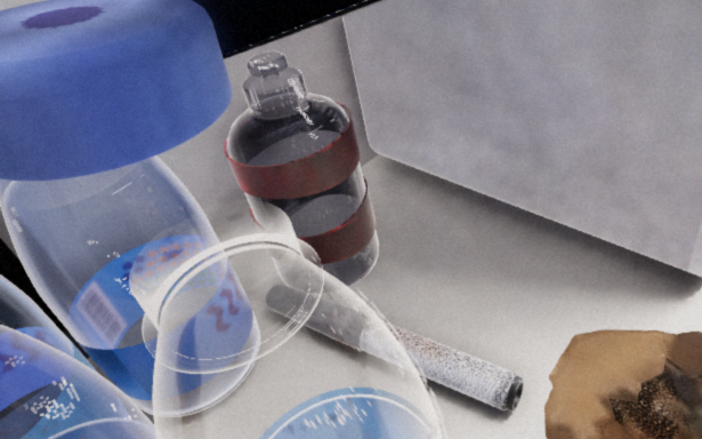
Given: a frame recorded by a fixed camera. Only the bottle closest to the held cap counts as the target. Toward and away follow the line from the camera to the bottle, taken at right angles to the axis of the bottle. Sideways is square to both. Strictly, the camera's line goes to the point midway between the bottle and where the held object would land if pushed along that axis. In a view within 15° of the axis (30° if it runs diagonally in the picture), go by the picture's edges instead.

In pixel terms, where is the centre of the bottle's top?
(235, 291)

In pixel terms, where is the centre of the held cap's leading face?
(111, 116)

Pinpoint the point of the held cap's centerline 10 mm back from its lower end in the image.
(77, 43)

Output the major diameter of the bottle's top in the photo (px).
193 px

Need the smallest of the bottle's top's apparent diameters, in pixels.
116 px

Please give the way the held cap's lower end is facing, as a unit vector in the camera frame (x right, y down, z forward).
[0.03, 0.81, 0.59]

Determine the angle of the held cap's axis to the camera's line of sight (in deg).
68 degrees

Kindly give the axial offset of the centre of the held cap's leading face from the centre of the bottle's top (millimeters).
38.5 mm

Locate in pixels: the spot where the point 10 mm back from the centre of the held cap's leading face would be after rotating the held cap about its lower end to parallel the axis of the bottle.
(70, 44)

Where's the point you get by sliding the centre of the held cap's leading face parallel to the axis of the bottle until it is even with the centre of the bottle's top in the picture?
(216, 304)

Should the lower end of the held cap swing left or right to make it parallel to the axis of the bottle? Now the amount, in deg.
right, 4 degrees

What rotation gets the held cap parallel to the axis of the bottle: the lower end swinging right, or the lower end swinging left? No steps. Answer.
right

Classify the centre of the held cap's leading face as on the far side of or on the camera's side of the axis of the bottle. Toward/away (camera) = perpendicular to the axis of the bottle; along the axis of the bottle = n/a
camera's side

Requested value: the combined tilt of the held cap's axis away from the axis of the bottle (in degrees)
4 degrees
